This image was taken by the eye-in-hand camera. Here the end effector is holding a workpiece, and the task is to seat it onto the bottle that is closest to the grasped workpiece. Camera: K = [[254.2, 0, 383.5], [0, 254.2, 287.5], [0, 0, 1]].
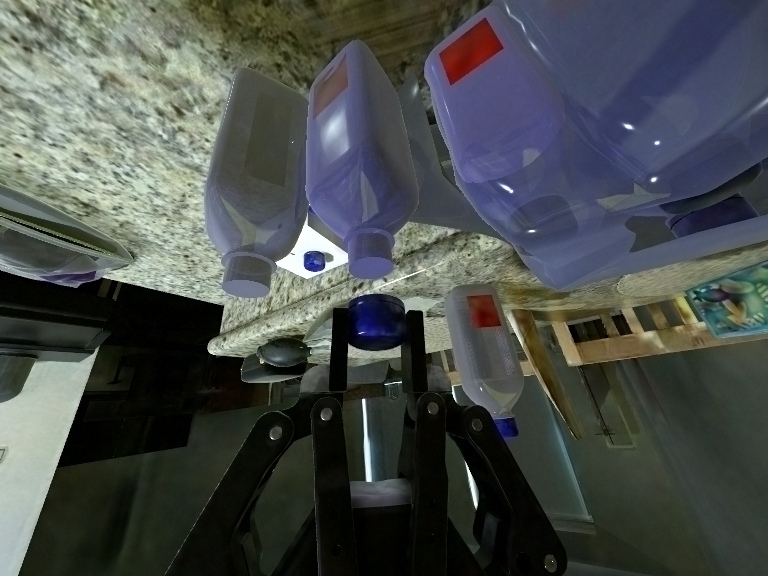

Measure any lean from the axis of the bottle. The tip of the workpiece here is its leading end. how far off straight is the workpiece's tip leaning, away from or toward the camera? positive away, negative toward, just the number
+7°
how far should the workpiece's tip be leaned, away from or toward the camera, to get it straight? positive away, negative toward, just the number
-7°
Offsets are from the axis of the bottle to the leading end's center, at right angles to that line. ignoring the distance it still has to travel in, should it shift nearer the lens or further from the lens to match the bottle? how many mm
further from the lens, 2 mm
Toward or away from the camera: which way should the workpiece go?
Away from the camera
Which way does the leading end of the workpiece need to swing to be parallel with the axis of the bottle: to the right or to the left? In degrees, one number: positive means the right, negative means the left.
-4
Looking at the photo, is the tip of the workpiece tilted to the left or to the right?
To the right.
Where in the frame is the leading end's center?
(375, 308)
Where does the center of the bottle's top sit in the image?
(371, 269)
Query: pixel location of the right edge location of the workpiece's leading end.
(404, 307)
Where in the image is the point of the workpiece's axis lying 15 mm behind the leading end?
(376, 335)
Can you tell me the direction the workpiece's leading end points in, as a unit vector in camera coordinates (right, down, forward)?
[-0.03, -0.85, 0.52]
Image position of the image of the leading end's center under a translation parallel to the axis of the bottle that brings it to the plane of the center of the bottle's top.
(371, 266)
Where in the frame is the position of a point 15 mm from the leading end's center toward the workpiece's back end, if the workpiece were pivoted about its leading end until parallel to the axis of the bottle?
(378, 336)
